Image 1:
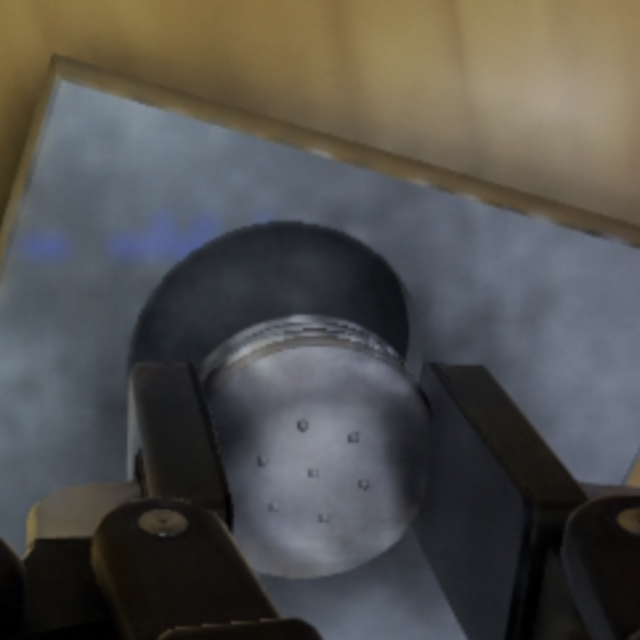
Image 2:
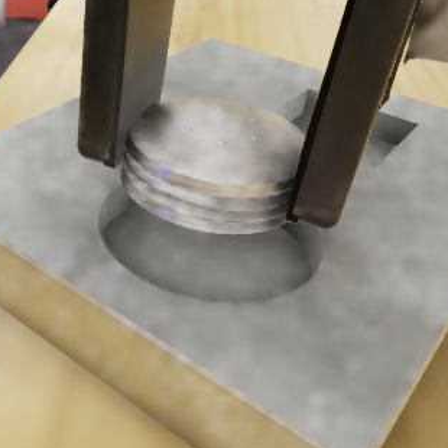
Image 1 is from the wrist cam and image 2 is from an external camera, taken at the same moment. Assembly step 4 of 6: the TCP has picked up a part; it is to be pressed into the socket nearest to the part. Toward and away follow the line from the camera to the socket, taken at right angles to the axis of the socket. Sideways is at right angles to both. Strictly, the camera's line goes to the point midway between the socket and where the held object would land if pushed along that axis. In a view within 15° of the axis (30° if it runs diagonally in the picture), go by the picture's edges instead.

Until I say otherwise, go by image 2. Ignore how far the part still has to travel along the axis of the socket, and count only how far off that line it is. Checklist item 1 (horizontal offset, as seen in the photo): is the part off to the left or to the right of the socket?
Left
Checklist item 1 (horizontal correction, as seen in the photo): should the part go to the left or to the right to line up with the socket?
Right
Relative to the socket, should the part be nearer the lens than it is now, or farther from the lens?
Nearer
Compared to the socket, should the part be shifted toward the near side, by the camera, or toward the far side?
Toward the near side, 7.6 mm.
